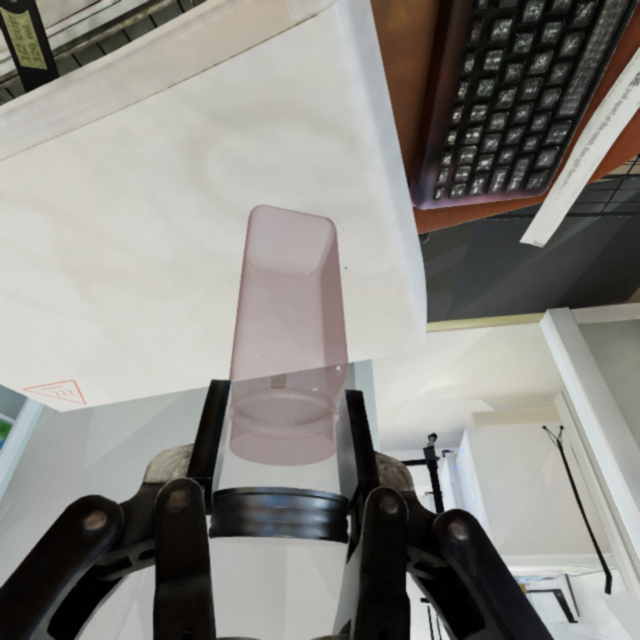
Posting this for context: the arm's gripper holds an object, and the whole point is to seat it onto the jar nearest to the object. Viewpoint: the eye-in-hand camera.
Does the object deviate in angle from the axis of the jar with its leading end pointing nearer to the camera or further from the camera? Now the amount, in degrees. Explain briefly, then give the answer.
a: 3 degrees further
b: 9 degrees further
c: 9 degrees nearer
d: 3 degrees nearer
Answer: Leading end at (280, 499)
10 mm back along its center line: (278, 534)
If it were straight, that would be at (278, 534)
The difference has a component of 0.3 px further from the camera
At about 0.5 px/mm, that's 0.3 / 0.5 = 0.6 mm
Its back end leans asin(0.6 / 10) = 3° that way, so its leading end points nearer to the camera
Final answer: d
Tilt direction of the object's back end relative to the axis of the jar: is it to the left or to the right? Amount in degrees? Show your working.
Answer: Leading end at (280, 499)
10 mm back along its center line: (278, 534)
If it were straight, that would be at (278, 534)
The difference has a component of 0.6 px to the left
At about 3.29 px/mm, that's 0.6 / 3.29 = 0.2 mm
Its back end leans asin(0.2 / 10) = 1° that way, so its leading end points to the right
Final answer: 1 degree left
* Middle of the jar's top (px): (283, 450)
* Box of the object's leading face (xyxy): [211, 486, 349, 508]
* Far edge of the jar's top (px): (282, 466)
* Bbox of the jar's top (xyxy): [229, 429, 336, 466]
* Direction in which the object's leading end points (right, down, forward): [0.03, -0.84, 0.55]
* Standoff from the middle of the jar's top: 15.9 mm
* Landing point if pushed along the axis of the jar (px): (283, 449)
